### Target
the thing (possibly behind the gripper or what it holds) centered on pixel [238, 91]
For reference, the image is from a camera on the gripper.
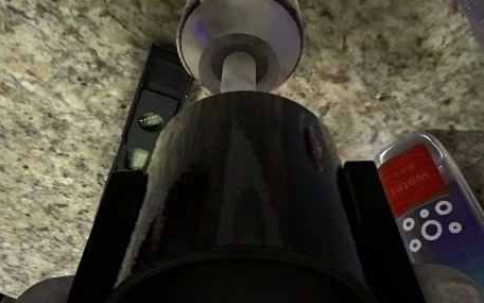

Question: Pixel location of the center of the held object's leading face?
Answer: (245, 171)

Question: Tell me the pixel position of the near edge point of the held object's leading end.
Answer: (249, 90)

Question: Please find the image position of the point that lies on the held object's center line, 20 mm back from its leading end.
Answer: (245, 227)

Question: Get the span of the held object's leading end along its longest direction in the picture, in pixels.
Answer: 187 px

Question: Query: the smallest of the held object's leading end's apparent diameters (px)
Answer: 145 px

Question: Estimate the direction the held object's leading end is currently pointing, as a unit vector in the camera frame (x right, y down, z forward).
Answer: [0.01, -0.48, 0.87]

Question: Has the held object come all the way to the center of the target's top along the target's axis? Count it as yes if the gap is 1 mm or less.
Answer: No

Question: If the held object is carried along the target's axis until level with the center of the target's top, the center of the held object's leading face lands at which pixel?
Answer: (246, 103)

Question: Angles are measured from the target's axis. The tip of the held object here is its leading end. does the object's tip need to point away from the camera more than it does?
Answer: no

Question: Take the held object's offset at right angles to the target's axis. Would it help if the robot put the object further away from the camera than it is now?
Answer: No

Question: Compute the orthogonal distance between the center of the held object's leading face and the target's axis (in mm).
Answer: 6 mm
